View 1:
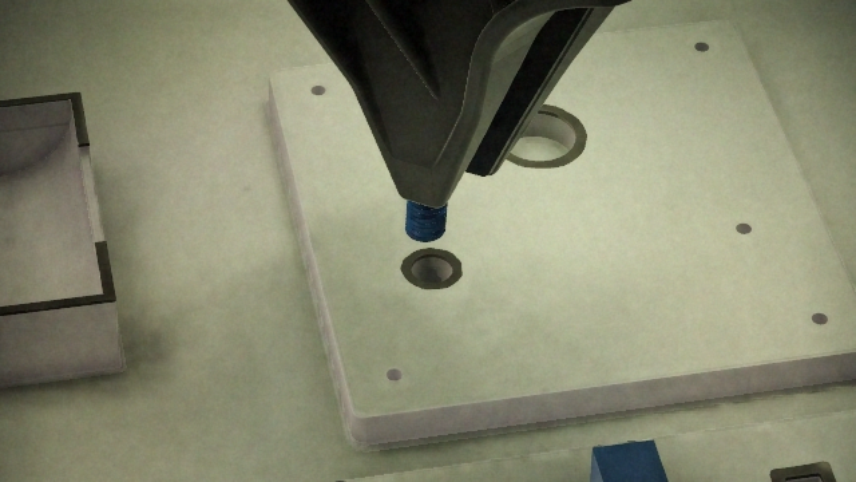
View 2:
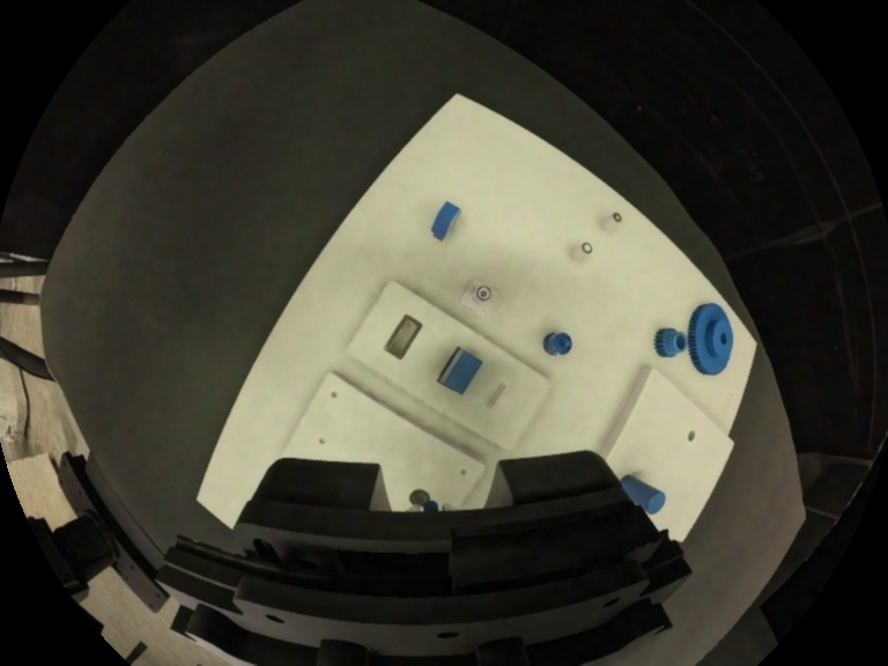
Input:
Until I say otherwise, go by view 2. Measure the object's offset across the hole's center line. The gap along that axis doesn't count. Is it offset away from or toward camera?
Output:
Toward
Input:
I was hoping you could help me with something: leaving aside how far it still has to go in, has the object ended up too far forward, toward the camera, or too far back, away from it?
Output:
forward
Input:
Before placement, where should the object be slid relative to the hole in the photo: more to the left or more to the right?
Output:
It should be slid more to the left.
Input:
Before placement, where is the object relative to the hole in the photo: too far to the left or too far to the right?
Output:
It's too far to the right.
